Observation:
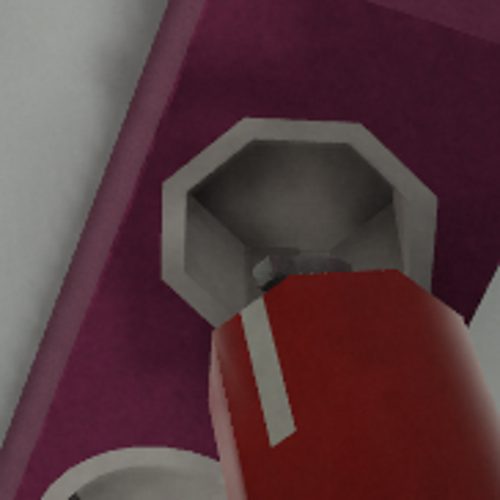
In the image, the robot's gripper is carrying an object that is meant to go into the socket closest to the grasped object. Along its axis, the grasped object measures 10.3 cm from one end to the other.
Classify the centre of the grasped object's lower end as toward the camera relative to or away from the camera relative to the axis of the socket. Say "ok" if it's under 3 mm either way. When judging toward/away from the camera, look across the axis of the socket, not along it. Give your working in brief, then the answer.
Leading end at (309, 276), socket at (296, 238)
Gap along the axis ≈ 18.1 mm
Pushed straight in, it lands at (304, 208)
Its miss has a component of 29.9 px toward the camera
Scale that way ≈ 5.57 px/mm
Offset = 29.9 / 5.57 = 5.4 mm
So: Toward
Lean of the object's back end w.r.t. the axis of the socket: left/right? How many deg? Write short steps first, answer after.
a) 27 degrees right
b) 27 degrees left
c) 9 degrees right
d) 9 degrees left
Leading end at (309, 276)
30 mm back along its center line: (359, 449)
If it were straight, that would be at (320, 411)
The difference has a component of 35.7 px right
At about 7.89 px/mm, that's 35.7 / 7.89 = 4.5 mm
Its back end leans asin(4.5 / 30) = 9° that way, so its leading end points left
So: c
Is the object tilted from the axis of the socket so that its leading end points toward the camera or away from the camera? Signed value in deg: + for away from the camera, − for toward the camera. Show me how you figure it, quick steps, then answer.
If it were straight, the object would be seen about 34° from end-on
It's seen about 48° from end-on
Its back end leans 48 - 34 = 14° away from the camera, so its leading end points toward the camera
So: -14
